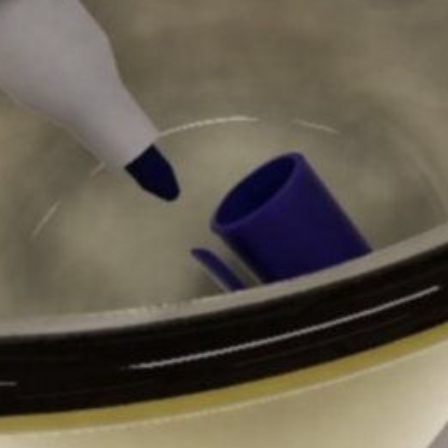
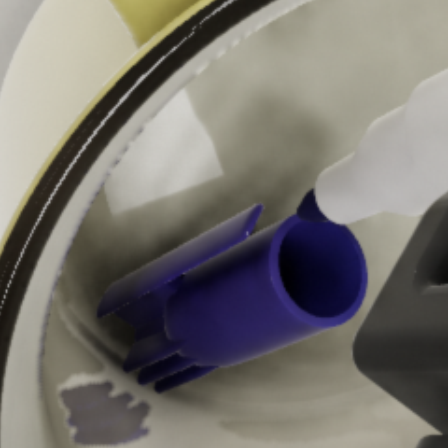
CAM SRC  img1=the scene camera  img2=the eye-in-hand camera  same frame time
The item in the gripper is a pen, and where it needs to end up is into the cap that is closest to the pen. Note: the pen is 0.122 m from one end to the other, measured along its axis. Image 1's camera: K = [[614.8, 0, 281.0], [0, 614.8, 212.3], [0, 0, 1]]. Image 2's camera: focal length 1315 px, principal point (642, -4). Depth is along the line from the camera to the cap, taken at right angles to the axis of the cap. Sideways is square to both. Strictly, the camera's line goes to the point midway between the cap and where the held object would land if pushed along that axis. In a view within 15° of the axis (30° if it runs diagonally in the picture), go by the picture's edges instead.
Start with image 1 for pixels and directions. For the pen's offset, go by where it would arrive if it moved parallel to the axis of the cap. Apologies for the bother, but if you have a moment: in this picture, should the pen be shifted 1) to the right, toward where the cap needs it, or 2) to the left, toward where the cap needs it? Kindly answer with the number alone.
1
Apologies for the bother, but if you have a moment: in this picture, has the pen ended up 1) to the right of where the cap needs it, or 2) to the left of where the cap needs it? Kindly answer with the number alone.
2
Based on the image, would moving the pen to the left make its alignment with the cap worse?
Yes
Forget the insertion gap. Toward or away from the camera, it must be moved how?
Away from the camera
